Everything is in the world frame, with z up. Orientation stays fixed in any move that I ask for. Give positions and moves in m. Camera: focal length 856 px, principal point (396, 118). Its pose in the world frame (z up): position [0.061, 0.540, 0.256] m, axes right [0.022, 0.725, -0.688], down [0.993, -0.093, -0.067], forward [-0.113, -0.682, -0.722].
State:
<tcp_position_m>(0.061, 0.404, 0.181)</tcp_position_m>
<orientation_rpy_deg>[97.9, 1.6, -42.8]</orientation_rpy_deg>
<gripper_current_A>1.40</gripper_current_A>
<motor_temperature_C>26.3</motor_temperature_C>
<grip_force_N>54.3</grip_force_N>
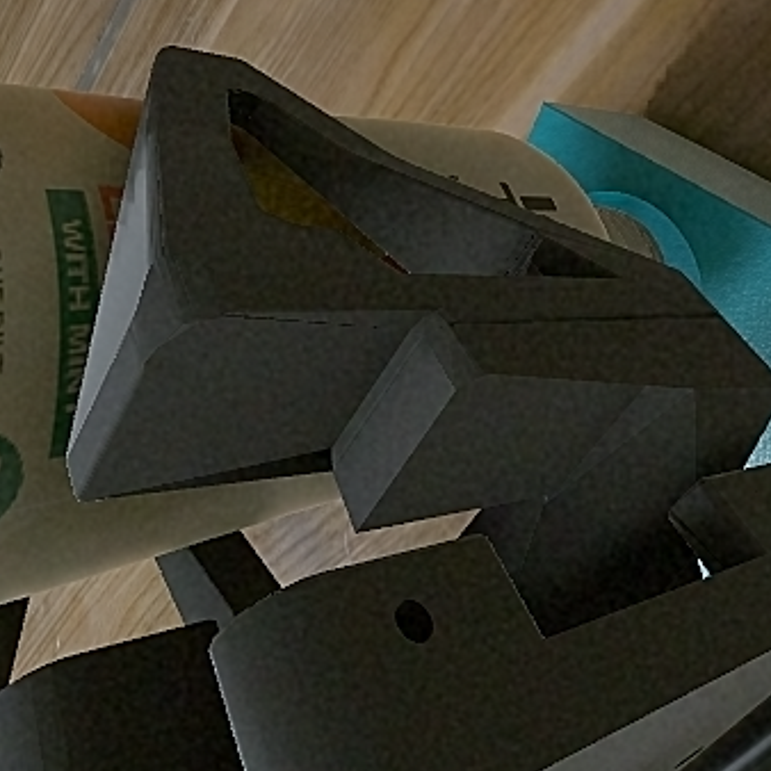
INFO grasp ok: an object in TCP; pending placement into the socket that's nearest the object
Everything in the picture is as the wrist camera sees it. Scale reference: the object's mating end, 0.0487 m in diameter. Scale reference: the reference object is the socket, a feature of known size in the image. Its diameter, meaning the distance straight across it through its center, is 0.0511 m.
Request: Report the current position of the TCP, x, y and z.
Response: (0.061, 0.404, 0.181)
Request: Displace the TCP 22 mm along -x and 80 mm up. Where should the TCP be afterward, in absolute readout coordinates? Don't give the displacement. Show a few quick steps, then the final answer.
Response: Now at (0.061, 0.404, 0.181)
Move by (-0.022, 0.000, 0.080)
x: 0.061 - 0.022 = 0.039
y: 0.404 + 0.000 = 0.404
z: 0.181 + 0.080 = 0.261
Answer: (0.039, 0.404, 0.261)
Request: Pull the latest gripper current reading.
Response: 1.40 A
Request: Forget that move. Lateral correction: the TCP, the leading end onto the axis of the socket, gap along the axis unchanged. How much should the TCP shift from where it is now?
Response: (0.004, -0.003, 0.000)
